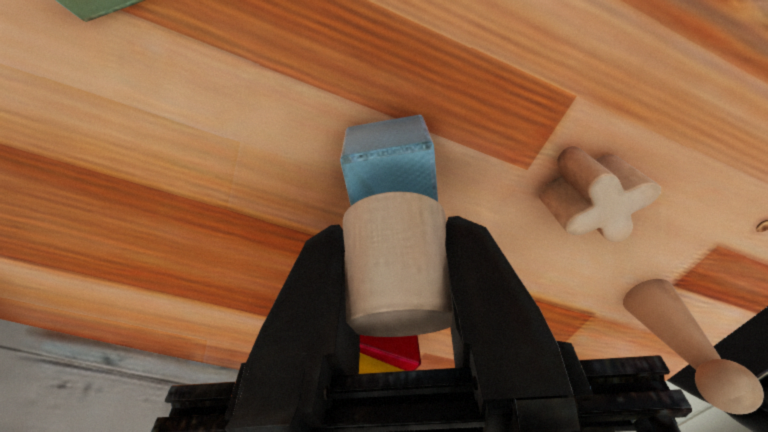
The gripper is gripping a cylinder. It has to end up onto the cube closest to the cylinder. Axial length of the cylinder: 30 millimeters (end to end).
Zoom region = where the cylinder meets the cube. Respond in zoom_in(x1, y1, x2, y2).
zoom_in(210, 80, 520, 390)
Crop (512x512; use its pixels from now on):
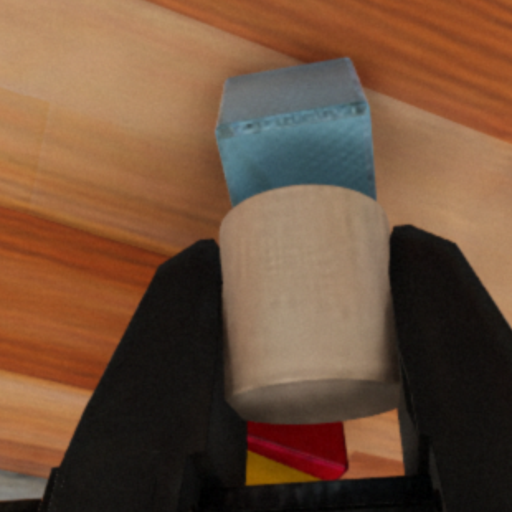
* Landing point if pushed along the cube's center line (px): (299, 188)

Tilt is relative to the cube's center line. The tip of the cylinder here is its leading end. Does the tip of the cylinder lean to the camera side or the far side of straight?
It leans to the camera side, by 27°.

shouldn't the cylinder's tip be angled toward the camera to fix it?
no
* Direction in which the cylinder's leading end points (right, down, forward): [-0.05, -0.87, 0.49]
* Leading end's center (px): (303, 228)
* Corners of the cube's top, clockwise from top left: (211, 130), (369, 104), (382, 242), (244, 263)
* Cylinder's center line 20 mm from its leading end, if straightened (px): (312, 304)
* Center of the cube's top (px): (302, 190)
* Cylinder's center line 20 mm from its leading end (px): (311, 339)
